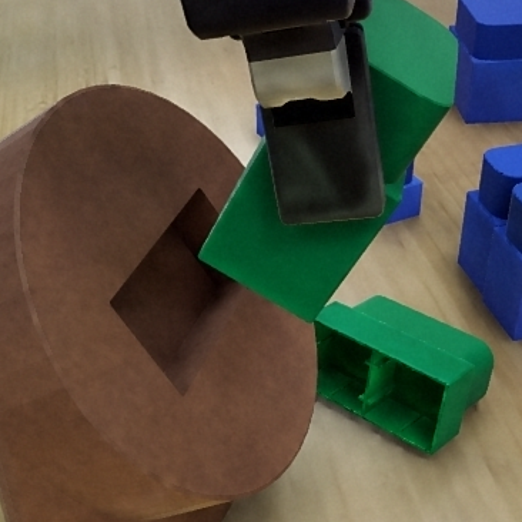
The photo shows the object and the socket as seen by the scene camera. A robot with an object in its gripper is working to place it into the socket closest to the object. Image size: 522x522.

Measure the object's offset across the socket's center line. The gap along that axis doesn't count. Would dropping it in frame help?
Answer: Yes

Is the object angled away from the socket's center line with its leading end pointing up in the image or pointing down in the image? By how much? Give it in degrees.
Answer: 28° down

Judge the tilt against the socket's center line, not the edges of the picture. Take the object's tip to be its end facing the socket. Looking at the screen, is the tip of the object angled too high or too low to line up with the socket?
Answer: Too low

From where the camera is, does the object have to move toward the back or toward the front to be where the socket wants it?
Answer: back

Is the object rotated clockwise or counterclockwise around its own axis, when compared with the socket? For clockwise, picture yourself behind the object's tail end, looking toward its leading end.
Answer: Counterclockwise

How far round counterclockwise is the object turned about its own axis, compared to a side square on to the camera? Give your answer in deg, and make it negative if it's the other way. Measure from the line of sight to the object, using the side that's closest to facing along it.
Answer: 5

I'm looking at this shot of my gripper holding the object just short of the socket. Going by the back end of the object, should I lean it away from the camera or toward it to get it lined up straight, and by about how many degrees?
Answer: Away from the camera, 2°

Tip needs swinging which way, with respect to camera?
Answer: Toward the camera.
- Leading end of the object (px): [279, 231]
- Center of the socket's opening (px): [191, 285]
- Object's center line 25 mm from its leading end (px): [328, 155]
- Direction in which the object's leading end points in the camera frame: [-0.46, 0.68, 0.57]
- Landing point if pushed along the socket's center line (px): [165, 283]
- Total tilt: 28°
